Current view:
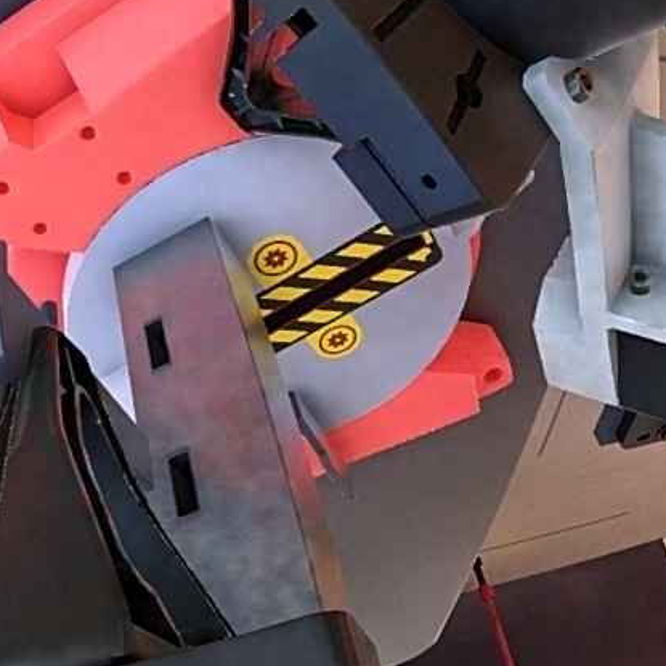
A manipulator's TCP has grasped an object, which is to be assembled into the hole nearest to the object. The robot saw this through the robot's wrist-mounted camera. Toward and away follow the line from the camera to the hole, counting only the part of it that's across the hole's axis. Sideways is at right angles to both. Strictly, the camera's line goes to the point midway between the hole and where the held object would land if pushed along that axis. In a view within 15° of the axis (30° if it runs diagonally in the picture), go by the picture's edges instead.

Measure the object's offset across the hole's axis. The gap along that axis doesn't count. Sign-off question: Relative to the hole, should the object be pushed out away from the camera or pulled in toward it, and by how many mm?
In toward the camera, 2.2 mm
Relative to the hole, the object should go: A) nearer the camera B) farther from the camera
A
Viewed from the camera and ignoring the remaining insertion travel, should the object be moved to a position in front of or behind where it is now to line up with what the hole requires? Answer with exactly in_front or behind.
in_front
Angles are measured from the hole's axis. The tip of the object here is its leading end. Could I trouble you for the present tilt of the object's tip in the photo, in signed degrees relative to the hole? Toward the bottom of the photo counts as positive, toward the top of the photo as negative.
+3°
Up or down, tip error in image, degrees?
Down 3°
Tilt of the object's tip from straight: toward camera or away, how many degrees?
Away, 4°
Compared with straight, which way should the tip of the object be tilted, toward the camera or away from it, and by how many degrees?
Toward the camera, 4°
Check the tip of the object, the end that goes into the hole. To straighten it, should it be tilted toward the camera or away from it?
Toward the camera
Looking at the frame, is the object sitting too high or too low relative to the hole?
Too low
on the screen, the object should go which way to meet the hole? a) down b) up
b
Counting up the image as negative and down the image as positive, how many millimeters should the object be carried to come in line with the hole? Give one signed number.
-3.3 mm
